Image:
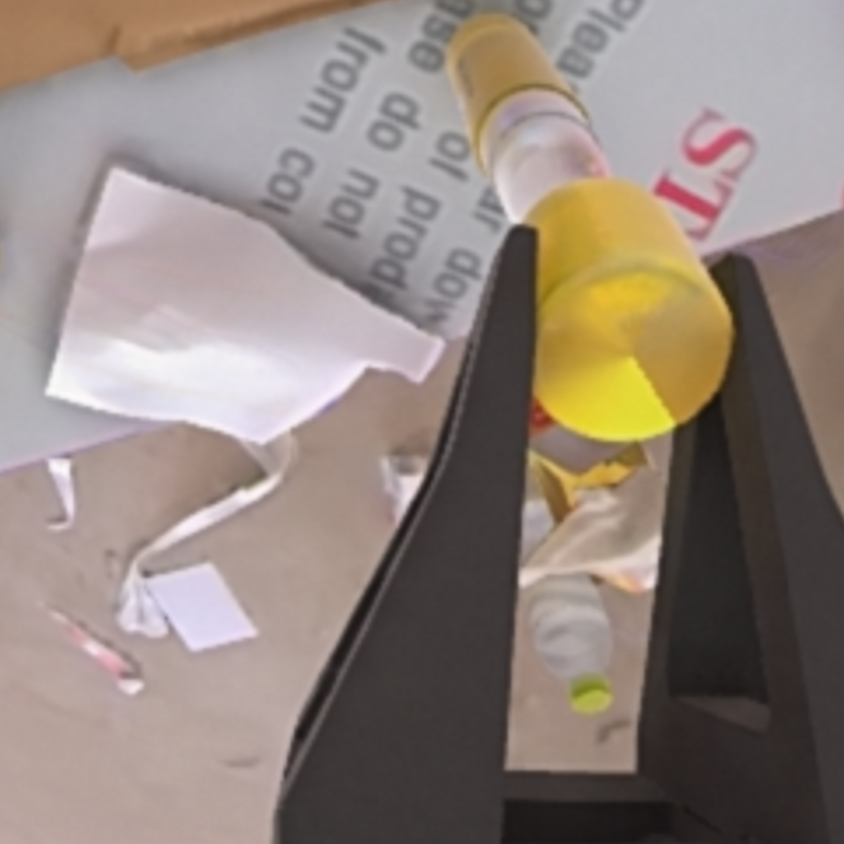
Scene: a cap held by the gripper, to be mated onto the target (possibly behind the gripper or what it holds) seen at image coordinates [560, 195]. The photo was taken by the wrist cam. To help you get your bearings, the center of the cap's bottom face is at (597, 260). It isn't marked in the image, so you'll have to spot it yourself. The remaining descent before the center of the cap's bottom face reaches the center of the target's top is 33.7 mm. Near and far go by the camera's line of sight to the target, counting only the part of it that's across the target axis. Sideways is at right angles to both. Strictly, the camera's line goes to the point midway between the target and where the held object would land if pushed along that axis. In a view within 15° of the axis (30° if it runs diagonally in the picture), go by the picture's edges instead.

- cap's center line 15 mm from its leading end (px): (613, 305)
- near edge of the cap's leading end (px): (560, 186)
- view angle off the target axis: 25°
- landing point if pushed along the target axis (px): (554, 177)
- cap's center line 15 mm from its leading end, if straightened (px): (622, 309)
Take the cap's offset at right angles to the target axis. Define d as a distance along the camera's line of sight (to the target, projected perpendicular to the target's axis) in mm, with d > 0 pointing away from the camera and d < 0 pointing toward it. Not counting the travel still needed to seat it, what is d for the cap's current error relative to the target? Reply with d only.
-3.7
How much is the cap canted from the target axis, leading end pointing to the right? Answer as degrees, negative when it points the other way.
+3
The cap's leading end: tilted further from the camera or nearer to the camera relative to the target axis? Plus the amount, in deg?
4° further
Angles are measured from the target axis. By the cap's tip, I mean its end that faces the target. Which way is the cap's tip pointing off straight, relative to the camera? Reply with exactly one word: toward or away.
away
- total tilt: 5°
